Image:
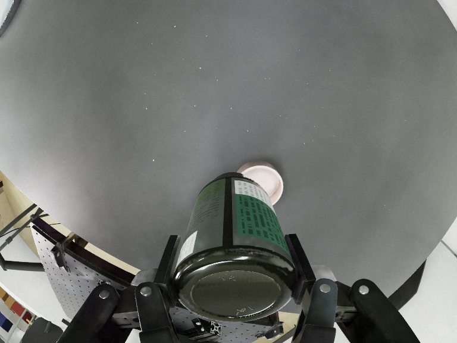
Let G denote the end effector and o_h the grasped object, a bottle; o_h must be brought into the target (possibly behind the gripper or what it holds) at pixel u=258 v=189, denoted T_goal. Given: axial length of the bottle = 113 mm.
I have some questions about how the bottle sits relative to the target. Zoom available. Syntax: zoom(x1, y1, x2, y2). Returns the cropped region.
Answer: zoom(80, 100, 320, 340)
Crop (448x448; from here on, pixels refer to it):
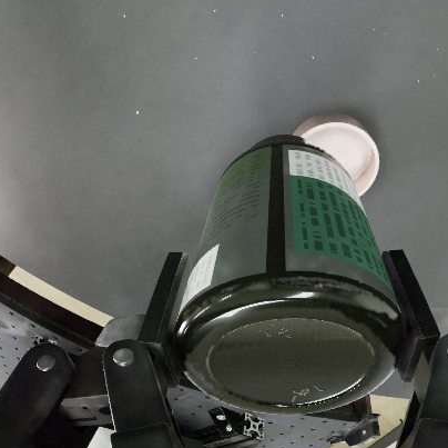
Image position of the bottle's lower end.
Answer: (284, 177)
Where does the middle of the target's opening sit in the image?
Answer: (333, 166)
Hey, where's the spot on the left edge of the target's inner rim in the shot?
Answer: (291, 173)
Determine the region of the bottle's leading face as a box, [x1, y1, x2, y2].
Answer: [238, 134, 330, 216]
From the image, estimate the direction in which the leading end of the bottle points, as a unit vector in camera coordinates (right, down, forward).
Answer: [0.00, -0.35, 0.94]
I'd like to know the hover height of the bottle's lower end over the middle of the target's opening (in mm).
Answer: 18.9 mm
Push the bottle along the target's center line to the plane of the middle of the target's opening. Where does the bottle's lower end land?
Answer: (284, 161)
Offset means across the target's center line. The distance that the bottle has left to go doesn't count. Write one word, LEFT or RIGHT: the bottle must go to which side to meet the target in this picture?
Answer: RIGHT
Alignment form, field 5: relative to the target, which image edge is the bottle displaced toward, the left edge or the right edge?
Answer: Left edge
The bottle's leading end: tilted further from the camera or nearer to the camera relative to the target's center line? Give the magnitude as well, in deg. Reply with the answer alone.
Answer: further, 2 deg
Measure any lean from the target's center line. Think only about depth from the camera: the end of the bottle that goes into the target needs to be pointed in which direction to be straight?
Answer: Toward the camera
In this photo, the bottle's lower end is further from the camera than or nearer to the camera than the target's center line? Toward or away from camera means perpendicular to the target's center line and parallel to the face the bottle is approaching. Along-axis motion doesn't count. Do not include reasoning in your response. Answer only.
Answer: nearer
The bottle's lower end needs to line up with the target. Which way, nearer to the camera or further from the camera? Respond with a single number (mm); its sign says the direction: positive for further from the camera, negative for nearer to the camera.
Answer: +7.9
